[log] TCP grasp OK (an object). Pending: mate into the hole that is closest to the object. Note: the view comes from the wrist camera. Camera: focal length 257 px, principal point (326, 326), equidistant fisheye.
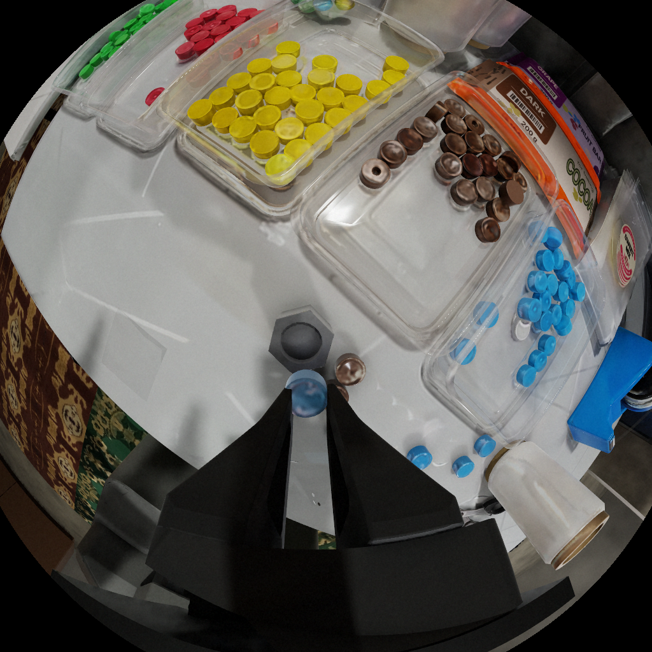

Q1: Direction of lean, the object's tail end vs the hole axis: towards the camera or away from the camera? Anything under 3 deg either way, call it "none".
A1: none
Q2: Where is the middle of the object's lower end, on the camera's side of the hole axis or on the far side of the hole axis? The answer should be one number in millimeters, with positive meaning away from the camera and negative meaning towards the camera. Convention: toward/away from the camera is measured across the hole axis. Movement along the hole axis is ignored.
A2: +16
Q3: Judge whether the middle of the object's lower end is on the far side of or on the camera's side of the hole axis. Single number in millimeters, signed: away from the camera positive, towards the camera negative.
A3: +16
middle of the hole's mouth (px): (300, 343)
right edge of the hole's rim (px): (322, 345)
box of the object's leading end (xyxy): [286, 368, 326, 405]
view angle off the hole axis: 15 deg
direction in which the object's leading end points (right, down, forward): [-0.05, -0.19, 0.98]
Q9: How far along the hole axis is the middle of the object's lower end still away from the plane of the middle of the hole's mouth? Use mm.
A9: Unclear when looking along the axis: roughly 18 to 33 mm. A side view would help.
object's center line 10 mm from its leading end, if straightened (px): (305, 397)
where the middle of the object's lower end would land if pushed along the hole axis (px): (307, 371)
